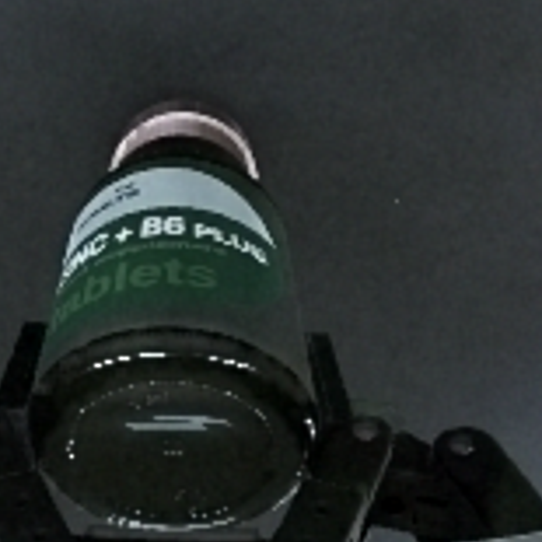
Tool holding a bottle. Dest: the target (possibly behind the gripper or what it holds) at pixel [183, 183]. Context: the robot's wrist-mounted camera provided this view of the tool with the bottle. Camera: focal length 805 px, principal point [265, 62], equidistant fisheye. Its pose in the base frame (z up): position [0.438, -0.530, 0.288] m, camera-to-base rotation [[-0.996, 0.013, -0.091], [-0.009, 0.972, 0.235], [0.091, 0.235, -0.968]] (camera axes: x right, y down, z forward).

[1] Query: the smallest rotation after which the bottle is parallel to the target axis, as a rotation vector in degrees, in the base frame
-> [6, -1, 0]
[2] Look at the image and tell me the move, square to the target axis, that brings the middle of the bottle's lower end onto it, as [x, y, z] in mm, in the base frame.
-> [-0.3, 4.3, 0.0]
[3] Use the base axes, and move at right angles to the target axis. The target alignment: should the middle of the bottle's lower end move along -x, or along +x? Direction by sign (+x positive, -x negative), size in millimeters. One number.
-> -0.3
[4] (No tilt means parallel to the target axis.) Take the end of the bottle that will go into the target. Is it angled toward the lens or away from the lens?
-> Toward the lens
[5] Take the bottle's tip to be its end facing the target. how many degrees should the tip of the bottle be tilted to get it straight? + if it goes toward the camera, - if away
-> -6°
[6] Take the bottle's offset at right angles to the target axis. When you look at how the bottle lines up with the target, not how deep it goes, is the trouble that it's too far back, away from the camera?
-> No
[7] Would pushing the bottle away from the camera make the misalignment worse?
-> No
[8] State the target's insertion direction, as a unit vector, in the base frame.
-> [0.00, 0.00, -1.00]
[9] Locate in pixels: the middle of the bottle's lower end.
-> [181, 199]
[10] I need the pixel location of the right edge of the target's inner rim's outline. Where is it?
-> [251, 184]
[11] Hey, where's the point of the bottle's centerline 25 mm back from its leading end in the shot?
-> [179, 240]
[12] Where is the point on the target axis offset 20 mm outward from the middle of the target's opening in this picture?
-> [182, 205]
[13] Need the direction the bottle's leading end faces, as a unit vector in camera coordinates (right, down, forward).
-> [-0.07, -0.34, 0.94]
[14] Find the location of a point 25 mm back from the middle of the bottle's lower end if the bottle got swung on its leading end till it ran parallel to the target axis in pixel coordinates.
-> [180, 232]
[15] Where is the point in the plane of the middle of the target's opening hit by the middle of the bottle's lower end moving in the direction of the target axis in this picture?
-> [182, 172]
